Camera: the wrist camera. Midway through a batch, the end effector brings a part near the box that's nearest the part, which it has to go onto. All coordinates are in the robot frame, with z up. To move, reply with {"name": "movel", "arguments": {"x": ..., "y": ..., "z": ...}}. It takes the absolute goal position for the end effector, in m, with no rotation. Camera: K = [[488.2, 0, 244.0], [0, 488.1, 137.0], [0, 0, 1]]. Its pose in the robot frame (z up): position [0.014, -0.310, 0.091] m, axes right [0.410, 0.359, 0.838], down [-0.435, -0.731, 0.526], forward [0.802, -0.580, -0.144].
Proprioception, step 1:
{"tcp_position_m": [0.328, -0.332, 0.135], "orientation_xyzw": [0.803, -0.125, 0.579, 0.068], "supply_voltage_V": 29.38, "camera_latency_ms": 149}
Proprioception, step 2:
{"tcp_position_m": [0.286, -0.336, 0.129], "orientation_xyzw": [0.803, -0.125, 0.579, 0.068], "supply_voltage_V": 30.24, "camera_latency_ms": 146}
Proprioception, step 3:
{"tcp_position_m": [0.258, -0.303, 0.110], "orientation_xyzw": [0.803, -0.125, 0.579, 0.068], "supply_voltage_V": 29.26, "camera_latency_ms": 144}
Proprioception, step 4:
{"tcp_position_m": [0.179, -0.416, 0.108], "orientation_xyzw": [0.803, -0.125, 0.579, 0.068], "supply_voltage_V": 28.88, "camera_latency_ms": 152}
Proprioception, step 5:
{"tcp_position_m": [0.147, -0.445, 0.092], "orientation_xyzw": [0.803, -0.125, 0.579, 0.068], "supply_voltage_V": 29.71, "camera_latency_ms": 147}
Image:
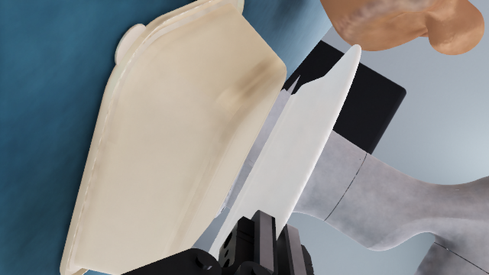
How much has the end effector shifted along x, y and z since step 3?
[-0.111, -0.142, -0.018]
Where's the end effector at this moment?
[0.147, -0.445, 0.092]
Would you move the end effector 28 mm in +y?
{"name": "movel", "arguments": {"x": 0.147, "y": -0.417, "z": 0.092}}
